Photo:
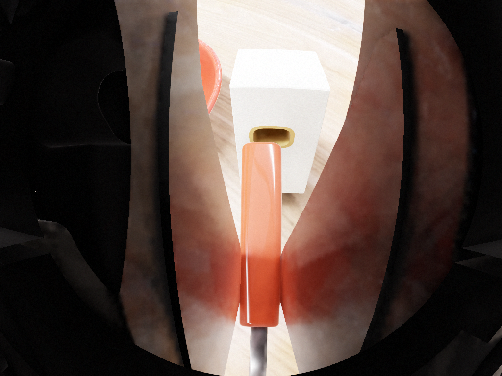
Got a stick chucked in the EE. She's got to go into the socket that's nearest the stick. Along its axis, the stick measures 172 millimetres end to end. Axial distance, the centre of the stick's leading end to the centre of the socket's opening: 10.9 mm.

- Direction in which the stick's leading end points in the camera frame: [0.03, -0.87, 0.49]
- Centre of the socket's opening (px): (271, 137)
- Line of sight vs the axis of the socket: 44°
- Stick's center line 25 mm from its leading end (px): (261, 188)
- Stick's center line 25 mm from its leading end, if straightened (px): (260, 186)
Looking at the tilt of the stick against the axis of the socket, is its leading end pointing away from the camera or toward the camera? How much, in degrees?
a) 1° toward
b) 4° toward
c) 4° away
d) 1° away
b
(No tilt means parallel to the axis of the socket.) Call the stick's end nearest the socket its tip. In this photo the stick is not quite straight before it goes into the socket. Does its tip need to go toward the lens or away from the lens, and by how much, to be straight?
Away from the lens, 4°
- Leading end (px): (261, 146)
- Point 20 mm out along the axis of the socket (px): (272, 164)
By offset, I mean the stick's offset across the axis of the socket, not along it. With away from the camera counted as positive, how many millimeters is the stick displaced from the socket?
-4 mm
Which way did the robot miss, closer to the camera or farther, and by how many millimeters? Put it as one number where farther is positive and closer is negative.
-4 mm
